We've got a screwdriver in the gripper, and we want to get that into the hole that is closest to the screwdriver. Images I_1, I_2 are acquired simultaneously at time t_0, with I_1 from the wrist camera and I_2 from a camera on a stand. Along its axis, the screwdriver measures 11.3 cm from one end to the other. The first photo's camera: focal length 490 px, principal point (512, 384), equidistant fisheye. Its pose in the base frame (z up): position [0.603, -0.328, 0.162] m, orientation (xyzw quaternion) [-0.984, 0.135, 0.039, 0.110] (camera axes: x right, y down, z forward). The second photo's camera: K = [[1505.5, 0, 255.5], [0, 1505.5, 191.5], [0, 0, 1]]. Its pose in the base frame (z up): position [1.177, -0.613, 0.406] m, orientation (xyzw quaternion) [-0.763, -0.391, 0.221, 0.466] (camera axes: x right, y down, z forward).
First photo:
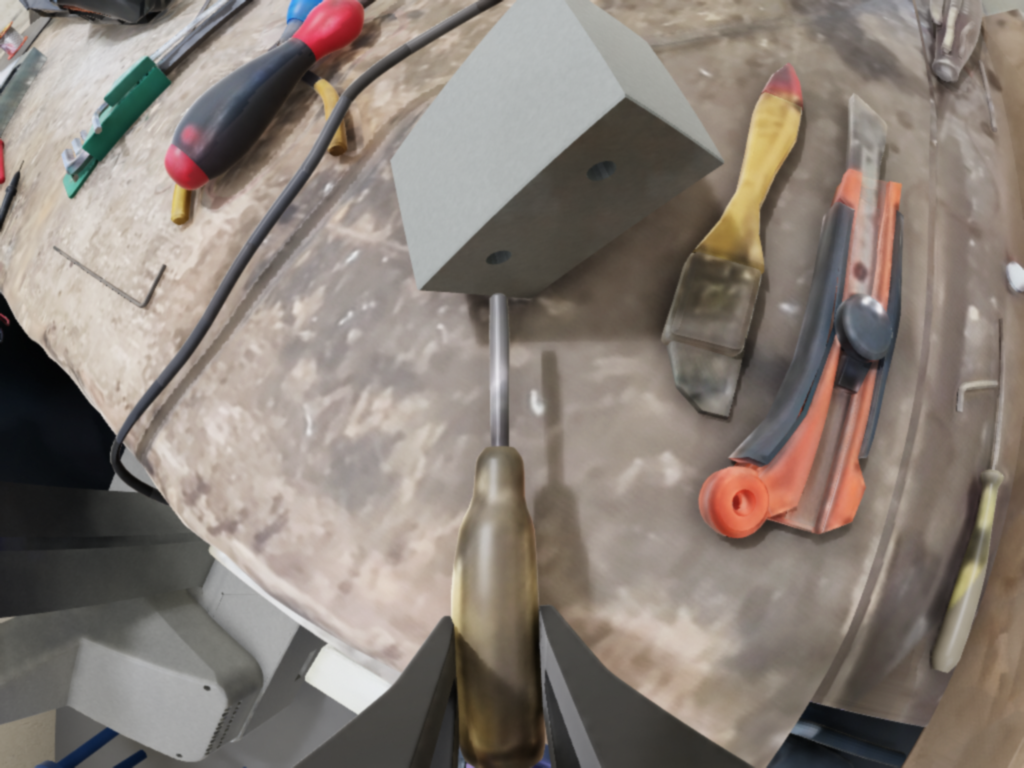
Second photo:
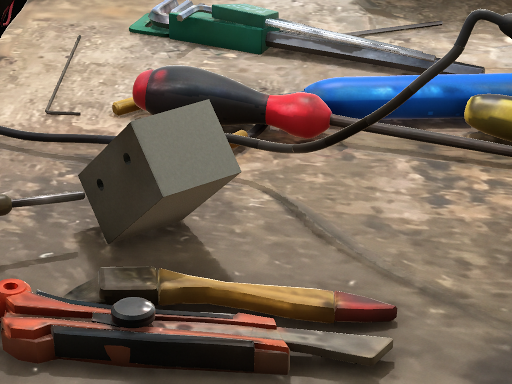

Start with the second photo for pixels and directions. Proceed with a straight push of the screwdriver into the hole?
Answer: Not yet. Tilt the screwdriver's rear end 10° toward the bottom of the picture and 10° to the near side, pivoting on its leading end. Move the screwdriver 3 mm toward the top of the picture and 5 mm to the near side. Then push it straight in.
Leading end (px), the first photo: (498, 295)
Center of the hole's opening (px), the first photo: (498, 257)
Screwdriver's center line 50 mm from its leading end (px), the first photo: (503, 502)
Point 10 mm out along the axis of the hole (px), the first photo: (509, 293)
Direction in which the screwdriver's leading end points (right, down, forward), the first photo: [-0.03, -0.97, 0.26]
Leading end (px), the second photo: (84, 194)
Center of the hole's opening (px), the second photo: (100, 184)
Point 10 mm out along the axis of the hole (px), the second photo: (83, 189)
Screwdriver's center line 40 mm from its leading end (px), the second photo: (5, 204)
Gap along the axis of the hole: 8 mm
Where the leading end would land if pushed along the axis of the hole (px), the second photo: (97, 190)
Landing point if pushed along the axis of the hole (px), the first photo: (490, 269)
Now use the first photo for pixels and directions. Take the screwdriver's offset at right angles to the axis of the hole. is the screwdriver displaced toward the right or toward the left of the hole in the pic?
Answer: toward the left
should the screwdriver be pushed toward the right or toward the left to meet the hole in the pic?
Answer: toward the right
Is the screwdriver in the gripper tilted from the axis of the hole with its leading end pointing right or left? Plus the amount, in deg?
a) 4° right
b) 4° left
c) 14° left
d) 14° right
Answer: d
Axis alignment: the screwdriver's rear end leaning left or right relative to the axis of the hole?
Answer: Left
